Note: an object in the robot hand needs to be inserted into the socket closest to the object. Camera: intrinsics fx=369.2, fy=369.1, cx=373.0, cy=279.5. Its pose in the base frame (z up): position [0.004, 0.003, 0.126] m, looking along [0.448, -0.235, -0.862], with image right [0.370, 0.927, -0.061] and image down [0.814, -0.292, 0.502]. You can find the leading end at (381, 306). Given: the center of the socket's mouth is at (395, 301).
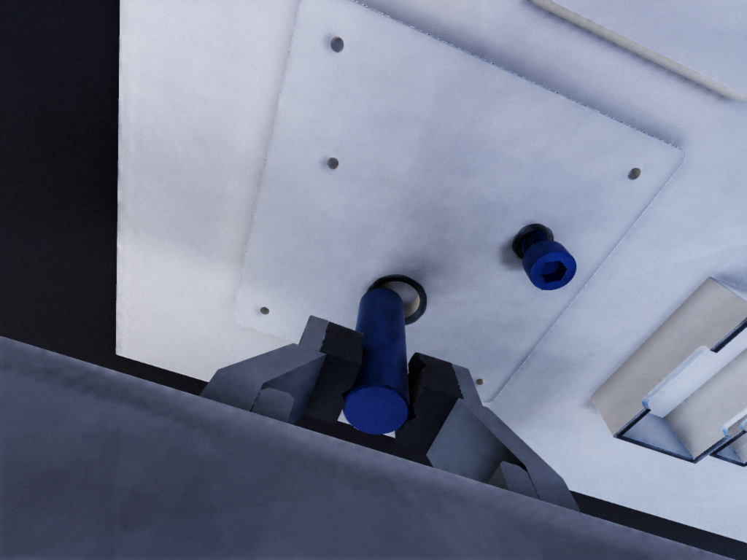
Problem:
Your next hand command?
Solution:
Swing the object's tail end 5 degrees away from the viewer, pivoting on its leading end. Move the object 5.0 mm to the right. Then guide it straight in.
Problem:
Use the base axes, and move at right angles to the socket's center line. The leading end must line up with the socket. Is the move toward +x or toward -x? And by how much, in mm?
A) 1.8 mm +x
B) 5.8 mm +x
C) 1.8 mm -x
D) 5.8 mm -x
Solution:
A
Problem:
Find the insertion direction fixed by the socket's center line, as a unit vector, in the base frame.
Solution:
[0.00, 0.00, -1.00]
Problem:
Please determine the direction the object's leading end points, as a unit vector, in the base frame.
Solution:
[0.07, -0.05, -1.00]
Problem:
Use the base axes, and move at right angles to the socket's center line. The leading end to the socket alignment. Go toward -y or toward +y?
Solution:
+y
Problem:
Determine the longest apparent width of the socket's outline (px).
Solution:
48 px
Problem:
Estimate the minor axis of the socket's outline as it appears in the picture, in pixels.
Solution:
39 px
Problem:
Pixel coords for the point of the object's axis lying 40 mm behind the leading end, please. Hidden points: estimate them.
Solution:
(377, 384)
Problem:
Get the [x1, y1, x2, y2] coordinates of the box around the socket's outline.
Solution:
[372, 281, 419, 320]
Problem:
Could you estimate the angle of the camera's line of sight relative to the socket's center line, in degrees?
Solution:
34 degrees
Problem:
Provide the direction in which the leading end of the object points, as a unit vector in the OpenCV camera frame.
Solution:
[0.04, -0.43, 0.90]
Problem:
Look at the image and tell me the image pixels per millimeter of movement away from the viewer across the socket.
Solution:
2.3
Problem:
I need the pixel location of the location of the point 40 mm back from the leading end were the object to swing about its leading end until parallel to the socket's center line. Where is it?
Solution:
(375, 394)
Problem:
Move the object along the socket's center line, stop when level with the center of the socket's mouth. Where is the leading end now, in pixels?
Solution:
(381, 301)
